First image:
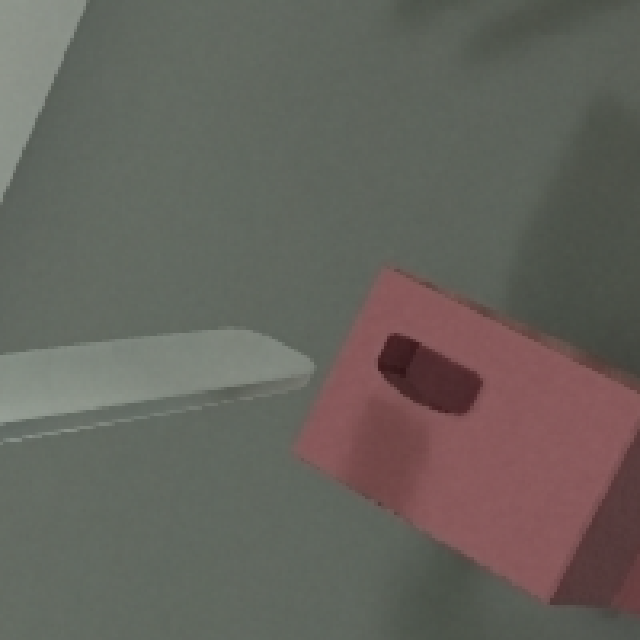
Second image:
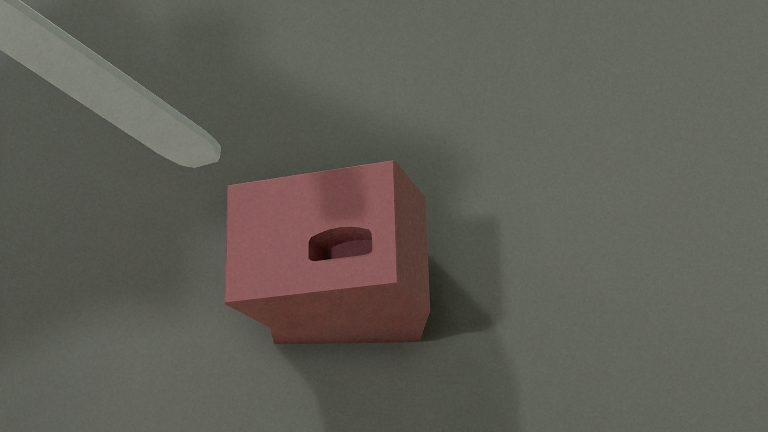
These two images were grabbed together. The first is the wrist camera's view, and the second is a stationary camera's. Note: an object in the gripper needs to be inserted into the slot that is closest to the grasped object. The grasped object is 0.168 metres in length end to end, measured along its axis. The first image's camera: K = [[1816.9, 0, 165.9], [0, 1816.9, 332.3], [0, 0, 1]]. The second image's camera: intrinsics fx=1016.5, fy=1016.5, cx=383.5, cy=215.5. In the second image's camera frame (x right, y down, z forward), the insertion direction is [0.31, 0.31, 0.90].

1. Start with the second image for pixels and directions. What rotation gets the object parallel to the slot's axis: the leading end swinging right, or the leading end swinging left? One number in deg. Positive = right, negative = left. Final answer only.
-11

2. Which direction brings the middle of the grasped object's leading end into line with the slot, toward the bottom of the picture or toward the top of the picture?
down

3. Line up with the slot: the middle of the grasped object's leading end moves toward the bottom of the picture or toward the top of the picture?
down

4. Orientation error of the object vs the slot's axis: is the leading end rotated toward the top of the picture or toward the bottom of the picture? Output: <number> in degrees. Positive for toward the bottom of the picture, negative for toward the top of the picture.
6

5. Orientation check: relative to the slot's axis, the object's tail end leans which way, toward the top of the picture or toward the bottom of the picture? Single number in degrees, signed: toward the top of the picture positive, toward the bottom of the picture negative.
6
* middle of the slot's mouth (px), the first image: [426, 377]
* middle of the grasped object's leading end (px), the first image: [282, 354]
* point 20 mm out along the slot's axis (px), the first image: [366, 359]
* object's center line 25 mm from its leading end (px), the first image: [196, 367]
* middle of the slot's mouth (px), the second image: [339, 242]
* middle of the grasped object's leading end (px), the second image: [206, 159]
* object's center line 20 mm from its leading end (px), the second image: [135, 111]
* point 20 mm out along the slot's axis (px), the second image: [308, 216]
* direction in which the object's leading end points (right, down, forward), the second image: [0.49, 0.38, 0.78]
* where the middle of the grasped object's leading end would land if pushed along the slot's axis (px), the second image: [312, 242]
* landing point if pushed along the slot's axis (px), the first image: [463, 405]
